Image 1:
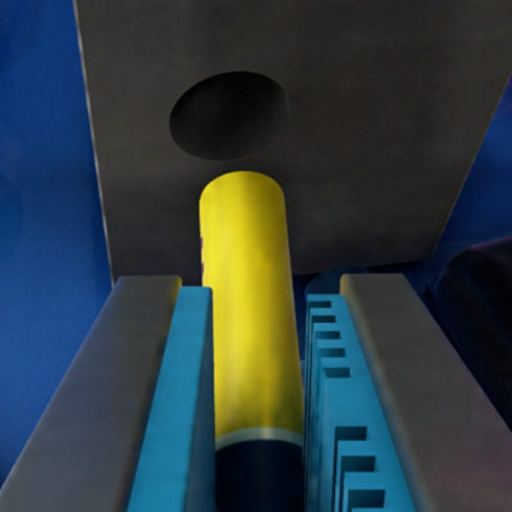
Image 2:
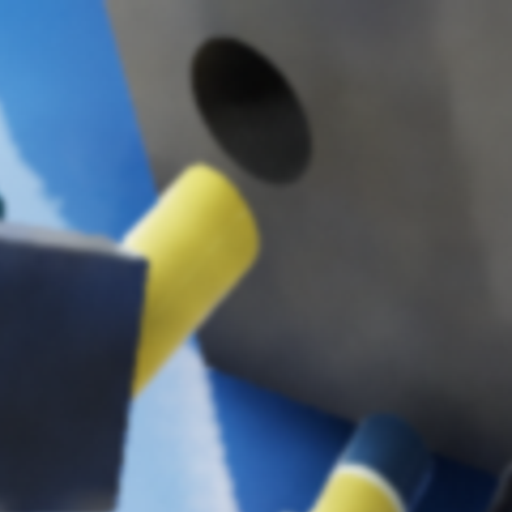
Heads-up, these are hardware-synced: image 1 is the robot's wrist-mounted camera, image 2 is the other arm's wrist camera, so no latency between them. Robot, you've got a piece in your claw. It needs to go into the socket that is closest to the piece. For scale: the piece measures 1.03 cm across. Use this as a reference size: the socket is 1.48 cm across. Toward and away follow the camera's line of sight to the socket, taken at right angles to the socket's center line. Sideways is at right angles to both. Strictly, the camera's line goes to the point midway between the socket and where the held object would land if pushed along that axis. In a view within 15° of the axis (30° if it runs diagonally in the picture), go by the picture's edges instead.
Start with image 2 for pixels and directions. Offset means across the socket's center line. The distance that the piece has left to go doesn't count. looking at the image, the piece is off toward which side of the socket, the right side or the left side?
the right side
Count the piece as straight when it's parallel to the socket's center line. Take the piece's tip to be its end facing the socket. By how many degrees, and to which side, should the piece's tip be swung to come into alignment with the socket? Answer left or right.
7 degrees, left
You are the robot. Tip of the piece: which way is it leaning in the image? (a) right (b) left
a
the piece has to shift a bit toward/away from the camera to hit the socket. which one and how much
toward, 3 mm
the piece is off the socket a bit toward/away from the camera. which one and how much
away, 3 mm
